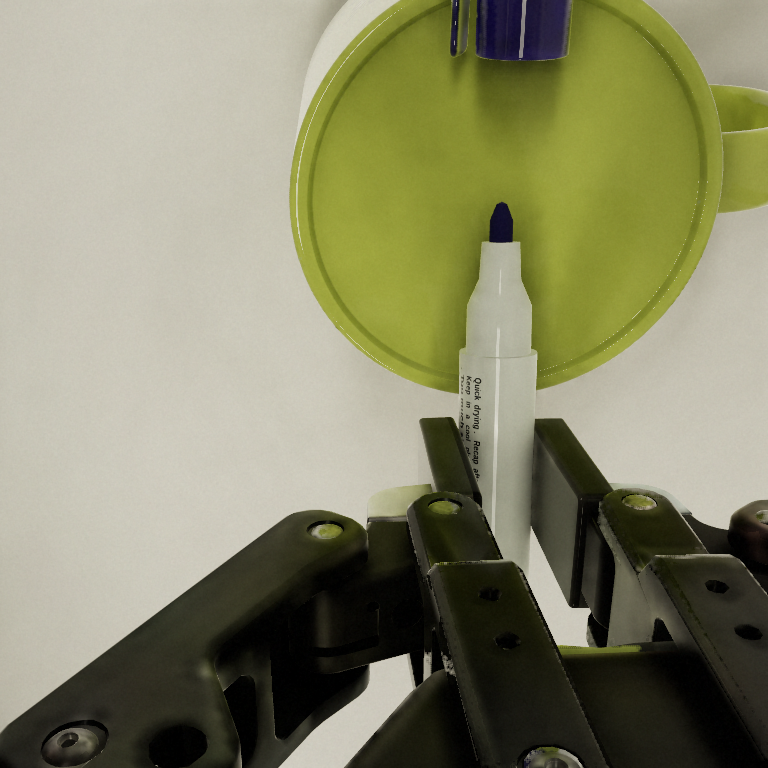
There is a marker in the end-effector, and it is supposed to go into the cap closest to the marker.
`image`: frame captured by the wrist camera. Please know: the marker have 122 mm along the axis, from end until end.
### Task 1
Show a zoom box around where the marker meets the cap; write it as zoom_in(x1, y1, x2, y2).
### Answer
zoom_in(280, 0, 750, 470)
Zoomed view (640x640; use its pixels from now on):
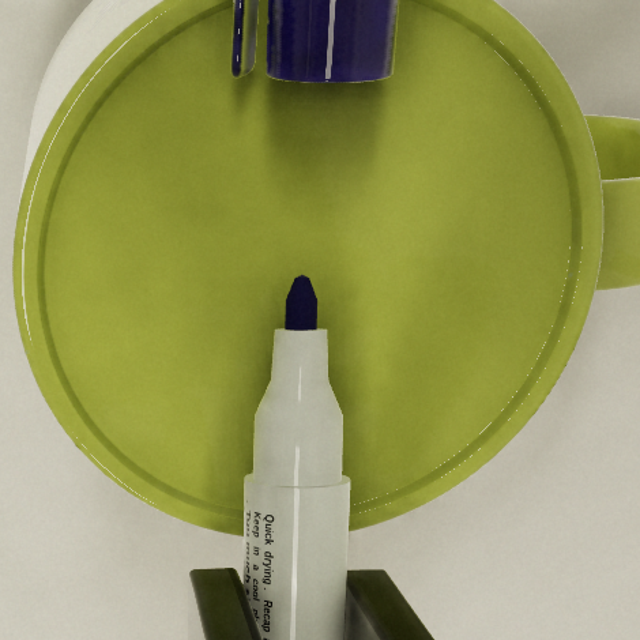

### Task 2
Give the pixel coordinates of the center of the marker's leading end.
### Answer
(302,274)

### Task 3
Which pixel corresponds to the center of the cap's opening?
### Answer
(329,75)

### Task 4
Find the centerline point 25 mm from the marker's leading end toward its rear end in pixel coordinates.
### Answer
(297,454)

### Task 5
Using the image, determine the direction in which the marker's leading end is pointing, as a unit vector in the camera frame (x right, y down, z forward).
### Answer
[-0.01, -0.98, -0.22]

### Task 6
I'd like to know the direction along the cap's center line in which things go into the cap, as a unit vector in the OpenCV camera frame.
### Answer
[-0.02, -0.88, -0.47]

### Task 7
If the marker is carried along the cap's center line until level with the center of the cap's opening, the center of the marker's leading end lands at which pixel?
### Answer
(312,71)

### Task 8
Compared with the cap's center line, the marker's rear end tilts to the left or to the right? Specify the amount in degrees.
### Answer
2° right

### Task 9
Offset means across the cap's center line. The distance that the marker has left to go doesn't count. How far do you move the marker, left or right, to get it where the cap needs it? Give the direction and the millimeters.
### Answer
2.1 mm right

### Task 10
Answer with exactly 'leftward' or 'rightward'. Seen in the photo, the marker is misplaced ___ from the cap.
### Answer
leftward

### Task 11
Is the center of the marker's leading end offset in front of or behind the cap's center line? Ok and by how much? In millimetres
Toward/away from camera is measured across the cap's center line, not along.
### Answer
3.9 mm behind

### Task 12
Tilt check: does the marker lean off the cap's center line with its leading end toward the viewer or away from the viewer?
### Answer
away

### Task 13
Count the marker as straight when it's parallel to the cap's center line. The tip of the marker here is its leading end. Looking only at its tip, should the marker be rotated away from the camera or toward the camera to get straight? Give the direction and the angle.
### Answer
Toward the camera, 15°
